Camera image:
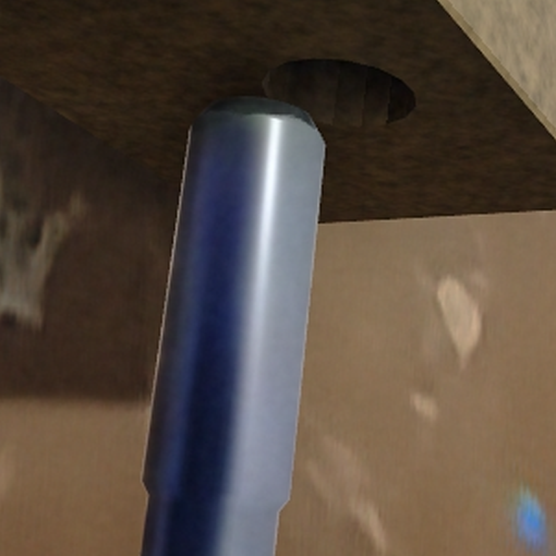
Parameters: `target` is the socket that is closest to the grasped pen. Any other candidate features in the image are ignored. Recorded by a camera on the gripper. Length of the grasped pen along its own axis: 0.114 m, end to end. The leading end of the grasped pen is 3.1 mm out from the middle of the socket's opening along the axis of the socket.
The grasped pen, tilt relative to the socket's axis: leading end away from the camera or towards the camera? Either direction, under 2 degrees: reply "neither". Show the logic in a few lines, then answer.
If it were straight, the grasped pen would be seen about 67° from end-on
It's seen about 73° from end-on
Its tail end leans 73 - 67 = 6° away from the camera, so its leading end points towards the camera
Answer: Towards
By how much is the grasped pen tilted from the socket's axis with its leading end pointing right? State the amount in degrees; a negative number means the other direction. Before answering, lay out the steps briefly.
Leading end at [260, 112]
30 mm back along its center line: [221, 438]
If it were straight, that would be at [212, 434]
The difference has a component of 8.3 px right
At about 11.58 px/mm, that's 8.3 / 11.58 = 0.7 mm
Its tail end leans asin(0.7 / 30) = 1° that way, so its leading end points left
Answer: -1
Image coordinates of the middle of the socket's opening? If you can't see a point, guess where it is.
[338, 94]
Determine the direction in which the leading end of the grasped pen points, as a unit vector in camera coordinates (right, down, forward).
[0.12, -0.96, 0.23]
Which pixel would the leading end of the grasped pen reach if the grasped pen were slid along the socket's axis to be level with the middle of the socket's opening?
[264, 82]
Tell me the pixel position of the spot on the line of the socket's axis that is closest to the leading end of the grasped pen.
[335, 124]
